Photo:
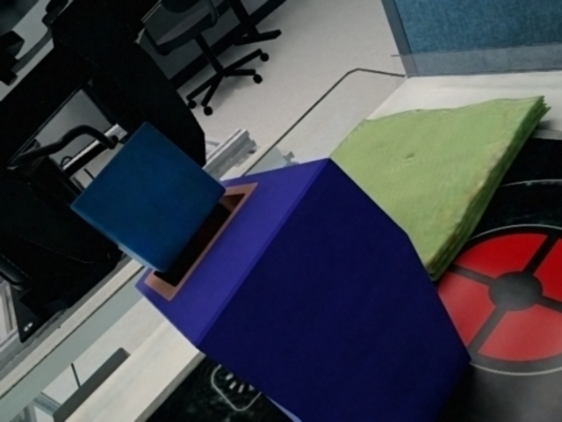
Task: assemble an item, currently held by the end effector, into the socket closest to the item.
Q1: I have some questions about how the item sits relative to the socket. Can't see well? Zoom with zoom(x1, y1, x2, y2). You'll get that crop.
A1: zoom(70, 110, 310, 350)
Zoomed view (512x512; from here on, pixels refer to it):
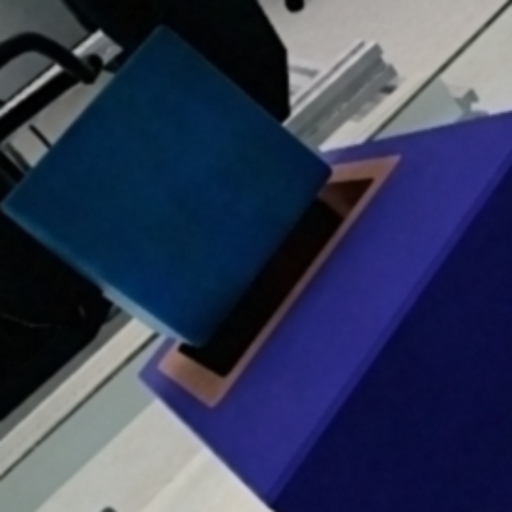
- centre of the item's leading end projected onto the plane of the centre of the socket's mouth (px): (267, 276)
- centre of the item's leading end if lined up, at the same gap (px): (244, 250)
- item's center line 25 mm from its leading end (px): (98, 145)
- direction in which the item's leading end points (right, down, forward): [0.71, 0.62, 0.34]
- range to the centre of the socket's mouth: 14.6 cm

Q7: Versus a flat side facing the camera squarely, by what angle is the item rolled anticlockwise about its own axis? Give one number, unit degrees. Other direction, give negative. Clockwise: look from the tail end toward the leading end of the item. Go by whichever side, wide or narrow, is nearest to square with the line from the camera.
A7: 9

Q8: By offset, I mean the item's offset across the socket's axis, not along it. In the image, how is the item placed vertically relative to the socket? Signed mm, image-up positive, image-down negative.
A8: -1 mm

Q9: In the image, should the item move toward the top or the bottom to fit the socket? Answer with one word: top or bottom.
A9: top
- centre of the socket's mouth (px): (269, 269)
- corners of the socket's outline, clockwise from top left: (303, 185), (377, 176), (223, 381), (176, 349)

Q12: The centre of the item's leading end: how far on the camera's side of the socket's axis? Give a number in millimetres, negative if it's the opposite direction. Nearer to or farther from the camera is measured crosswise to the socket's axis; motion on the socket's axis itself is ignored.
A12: 2
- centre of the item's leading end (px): (242, 256)
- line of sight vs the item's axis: 78 degrees
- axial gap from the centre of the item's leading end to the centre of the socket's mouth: 5 mm
